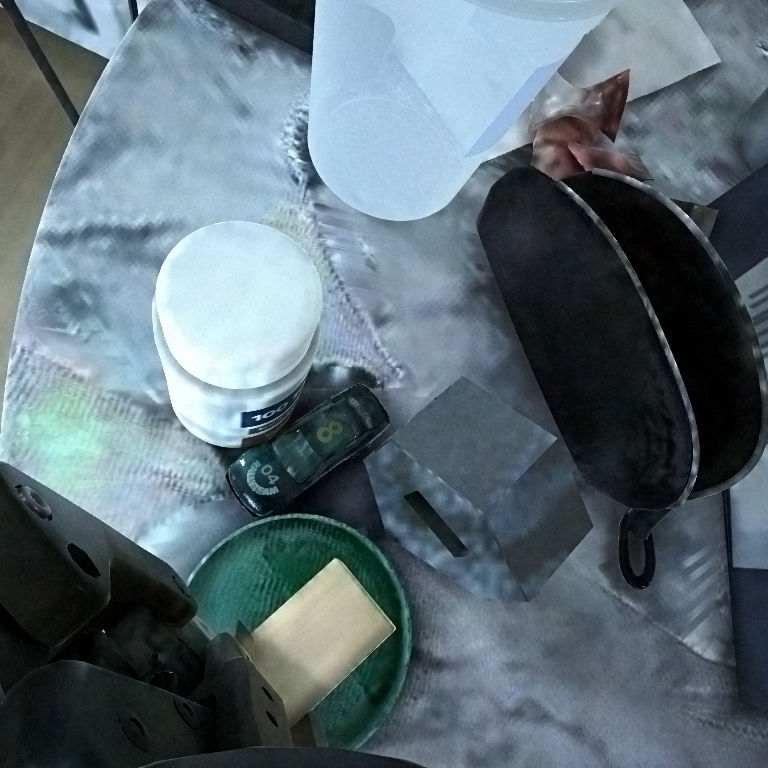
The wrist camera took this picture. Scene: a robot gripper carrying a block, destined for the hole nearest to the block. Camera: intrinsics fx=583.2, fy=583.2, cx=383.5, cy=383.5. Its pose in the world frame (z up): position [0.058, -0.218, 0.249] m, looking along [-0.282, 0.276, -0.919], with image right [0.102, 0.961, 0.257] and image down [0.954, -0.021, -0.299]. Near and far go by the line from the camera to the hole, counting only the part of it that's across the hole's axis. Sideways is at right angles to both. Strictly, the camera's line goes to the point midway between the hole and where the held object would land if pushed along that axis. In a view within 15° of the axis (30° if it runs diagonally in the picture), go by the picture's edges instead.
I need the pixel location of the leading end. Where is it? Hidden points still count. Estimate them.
x=366, y=593
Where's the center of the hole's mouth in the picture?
x=436, y=525
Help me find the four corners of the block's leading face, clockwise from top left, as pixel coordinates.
x=335, y=556, x=342, y=561, x=397, y=628, x=394, y=629
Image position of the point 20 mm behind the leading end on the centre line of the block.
x=313, y=642
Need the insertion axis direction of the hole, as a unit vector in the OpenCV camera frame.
[0.72, -0.58, 0.39]
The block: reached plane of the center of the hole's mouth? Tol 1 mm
no
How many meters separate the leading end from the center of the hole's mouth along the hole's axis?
0.0329 m
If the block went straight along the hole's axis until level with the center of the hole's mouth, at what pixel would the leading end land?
x=443, y=517
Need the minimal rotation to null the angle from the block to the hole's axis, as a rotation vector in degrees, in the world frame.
[-9, -7, 0]
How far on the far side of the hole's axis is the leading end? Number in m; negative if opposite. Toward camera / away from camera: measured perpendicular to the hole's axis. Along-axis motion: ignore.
-0.0105
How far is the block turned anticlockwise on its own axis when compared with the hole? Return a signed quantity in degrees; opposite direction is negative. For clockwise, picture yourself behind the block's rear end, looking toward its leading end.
15
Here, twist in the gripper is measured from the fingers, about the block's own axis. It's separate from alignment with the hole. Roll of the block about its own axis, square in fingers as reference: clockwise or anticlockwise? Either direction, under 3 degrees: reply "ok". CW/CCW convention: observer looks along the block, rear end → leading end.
anticlockwise
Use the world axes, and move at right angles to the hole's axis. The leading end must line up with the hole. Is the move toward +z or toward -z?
-z
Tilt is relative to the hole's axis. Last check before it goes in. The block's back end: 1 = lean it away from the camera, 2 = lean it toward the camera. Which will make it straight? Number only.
2
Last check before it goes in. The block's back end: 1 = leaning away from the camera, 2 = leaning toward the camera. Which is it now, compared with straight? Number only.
1
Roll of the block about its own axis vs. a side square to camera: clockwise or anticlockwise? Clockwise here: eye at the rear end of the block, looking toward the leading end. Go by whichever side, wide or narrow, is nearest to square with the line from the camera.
anticlockwise
